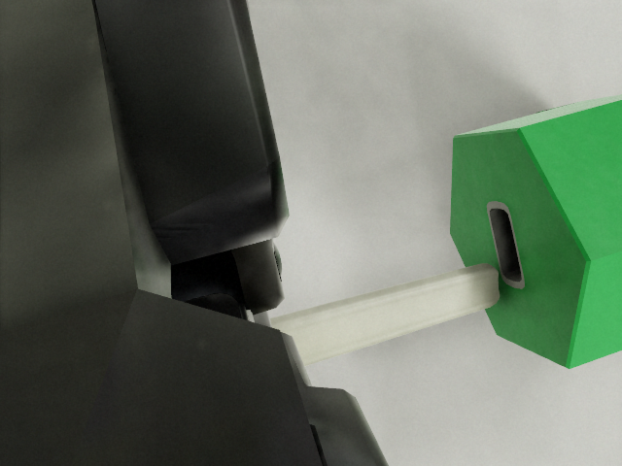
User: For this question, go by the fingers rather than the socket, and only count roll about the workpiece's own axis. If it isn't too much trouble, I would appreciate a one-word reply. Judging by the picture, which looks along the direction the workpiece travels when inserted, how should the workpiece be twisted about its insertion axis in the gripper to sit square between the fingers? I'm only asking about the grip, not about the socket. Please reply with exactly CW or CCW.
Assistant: CCW

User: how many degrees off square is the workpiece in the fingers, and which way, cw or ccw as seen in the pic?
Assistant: 12.5° cw

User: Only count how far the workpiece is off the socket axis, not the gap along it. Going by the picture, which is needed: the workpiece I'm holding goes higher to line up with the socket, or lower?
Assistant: higher

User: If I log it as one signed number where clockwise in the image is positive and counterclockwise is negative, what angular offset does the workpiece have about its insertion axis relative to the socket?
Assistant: 16.1°

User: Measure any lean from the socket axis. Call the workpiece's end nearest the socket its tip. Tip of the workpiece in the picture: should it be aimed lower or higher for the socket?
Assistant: higher

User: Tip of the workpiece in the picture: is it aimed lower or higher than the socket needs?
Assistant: lower

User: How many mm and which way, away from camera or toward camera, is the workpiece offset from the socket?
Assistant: 9.0 mm away from the camera.
